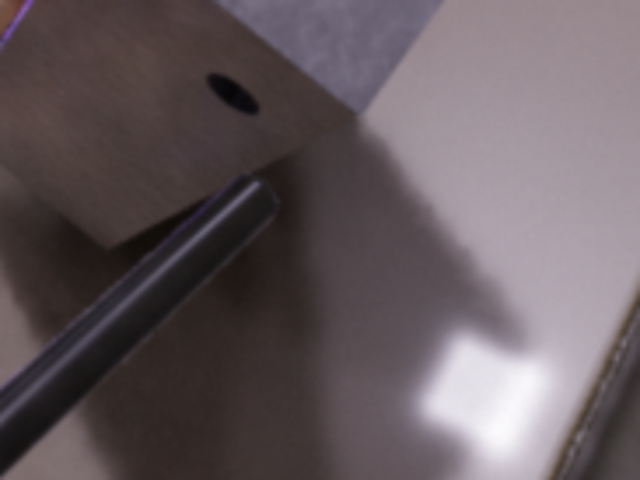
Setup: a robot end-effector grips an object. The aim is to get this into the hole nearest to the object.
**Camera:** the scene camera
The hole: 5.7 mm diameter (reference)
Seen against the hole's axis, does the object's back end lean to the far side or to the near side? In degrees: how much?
near side, 12°
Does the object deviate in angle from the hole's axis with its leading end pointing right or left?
right
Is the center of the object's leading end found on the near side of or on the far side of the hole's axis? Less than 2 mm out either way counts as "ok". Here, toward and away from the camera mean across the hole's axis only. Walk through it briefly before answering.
Leading end at (261, 190), hole at (232, 94)
Gap along the axis ≈ 8.1 mm
Pushed straight in, it lands at (314, 117)
Its miss has a component of 28.8 px to the near side
Scale that way ≈ 4.17 px/mm
Offset = 28.8 / 4.17 = 6.9 mm
So: near side
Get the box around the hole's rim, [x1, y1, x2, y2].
[206, 73, 259, 114]
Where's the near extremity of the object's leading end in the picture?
(271, 180)
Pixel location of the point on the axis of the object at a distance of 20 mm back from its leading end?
(99, 341)
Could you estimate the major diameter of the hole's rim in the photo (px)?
64 px
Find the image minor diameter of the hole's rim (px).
23 px
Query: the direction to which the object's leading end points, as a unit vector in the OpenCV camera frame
[0.70, -0.57, 0.43]
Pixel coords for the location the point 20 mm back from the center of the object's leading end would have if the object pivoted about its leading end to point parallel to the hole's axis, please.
(123, 381)
